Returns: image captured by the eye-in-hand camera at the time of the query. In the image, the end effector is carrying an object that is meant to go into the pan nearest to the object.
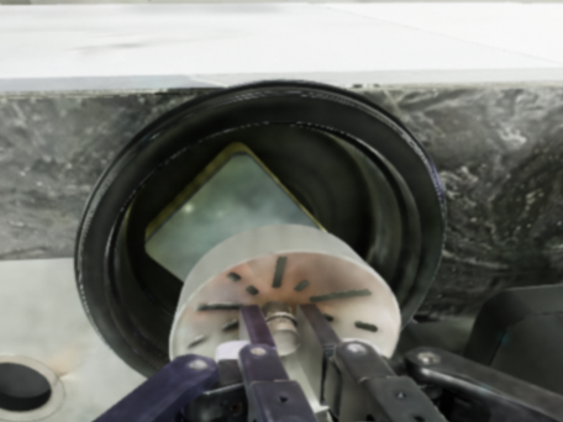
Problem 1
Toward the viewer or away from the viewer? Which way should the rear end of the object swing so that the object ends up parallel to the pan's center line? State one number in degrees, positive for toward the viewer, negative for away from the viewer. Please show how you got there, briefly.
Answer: Leading end at (273, 309)
20 mm back along its center line: (281, 341)
If it were straight, that would be at (284, 341)
The difference has a component of 0.6 px toward the viewer
At about 1.9 px/mm, that's 0.6 / 1.9 = 0.3 mm
Its rear end leans asin(0.3 / 20) = 1° that way, so its leading end points away from the viewer
Final answer: -1

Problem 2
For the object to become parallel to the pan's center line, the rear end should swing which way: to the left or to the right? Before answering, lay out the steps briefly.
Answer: Leading end at (273, 309)
20 mm back along its center line: (281, 341)
If it were straight, that would be at (284, 341)
The difference has a component of 2.0 px to the left
At about 2.67 px/mm, that's 2.0 / 2.67 = 0.7 mm
Its rear end leans asin(0.7 / 20) = 2° that way, so its leading end points to the right
Final answer: right

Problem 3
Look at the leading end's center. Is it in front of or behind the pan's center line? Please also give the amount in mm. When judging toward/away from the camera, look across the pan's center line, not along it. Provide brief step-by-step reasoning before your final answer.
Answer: Leading end at (273, 309), pan at (263, 285)
Gap along the axis ≈ 30.1 mm
Pushed straight in, it lands at (260, 269)
Its miss has a component of 16.2 px toward the viewer
Scale that way ≈ 1.7 px/mm
Offset = 16.2 / 1.7 = 9.5 mm
Final answer: 9.5 mm in front

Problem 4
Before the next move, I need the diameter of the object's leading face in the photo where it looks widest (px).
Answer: 193

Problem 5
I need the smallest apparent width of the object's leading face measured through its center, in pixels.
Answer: 148

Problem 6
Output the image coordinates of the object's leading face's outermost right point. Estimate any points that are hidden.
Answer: (368, 281)

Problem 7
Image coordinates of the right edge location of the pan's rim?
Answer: (422, 234)

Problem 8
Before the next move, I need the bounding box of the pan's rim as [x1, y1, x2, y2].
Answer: [104, 122, 422, 391]

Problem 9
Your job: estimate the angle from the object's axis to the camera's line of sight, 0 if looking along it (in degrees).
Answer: 40
